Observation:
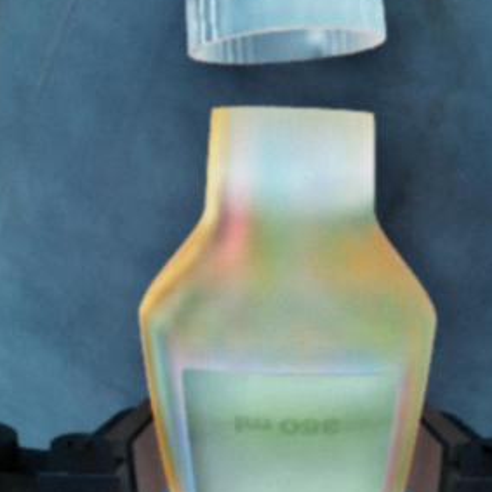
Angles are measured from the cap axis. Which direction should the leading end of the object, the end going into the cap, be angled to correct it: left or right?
left
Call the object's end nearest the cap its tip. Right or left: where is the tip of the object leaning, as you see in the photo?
right
